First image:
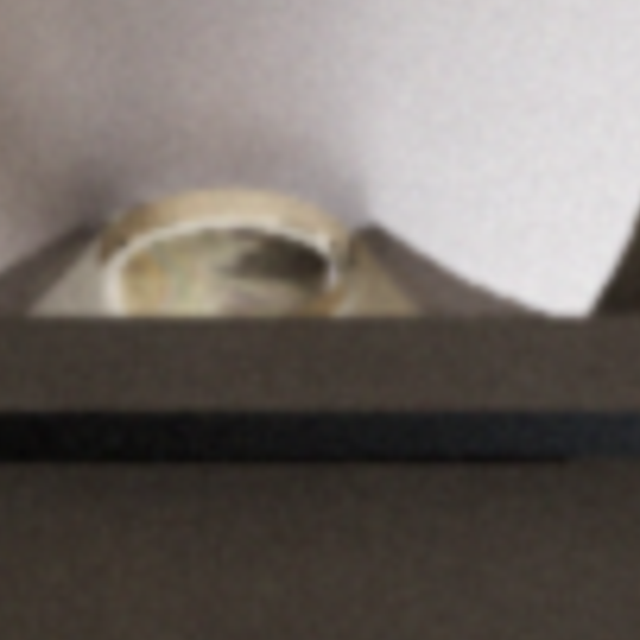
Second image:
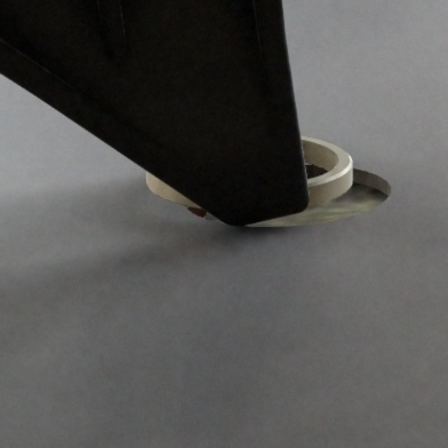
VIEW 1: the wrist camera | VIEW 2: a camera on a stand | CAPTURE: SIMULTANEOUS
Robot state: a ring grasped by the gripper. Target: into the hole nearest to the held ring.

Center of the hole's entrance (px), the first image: [200, 277]
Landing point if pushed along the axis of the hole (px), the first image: [228, 251]

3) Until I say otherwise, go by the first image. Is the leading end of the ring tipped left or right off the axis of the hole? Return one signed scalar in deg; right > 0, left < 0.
1

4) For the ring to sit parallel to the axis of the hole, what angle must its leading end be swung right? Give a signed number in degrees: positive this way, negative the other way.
-1
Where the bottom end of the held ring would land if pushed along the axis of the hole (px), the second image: [250, 192]
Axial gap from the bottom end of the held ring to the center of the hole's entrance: 1.6 mm
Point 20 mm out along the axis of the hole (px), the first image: [197, 458]
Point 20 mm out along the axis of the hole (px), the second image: [279, 63]
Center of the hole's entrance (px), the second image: [287, 195]
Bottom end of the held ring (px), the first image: [228, 264]

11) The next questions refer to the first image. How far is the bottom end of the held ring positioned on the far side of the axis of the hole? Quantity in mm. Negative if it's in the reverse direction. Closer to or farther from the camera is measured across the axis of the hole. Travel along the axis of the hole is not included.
-5.0

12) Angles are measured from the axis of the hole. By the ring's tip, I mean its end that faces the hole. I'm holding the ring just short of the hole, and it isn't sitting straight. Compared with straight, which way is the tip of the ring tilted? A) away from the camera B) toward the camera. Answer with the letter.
B

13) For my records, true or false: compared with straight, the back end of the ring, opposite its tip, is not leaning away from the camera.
False
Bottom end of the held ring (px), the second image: [249, 182]

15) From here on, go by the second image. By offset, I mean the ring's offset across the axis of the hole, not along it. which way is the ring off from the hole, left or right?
left
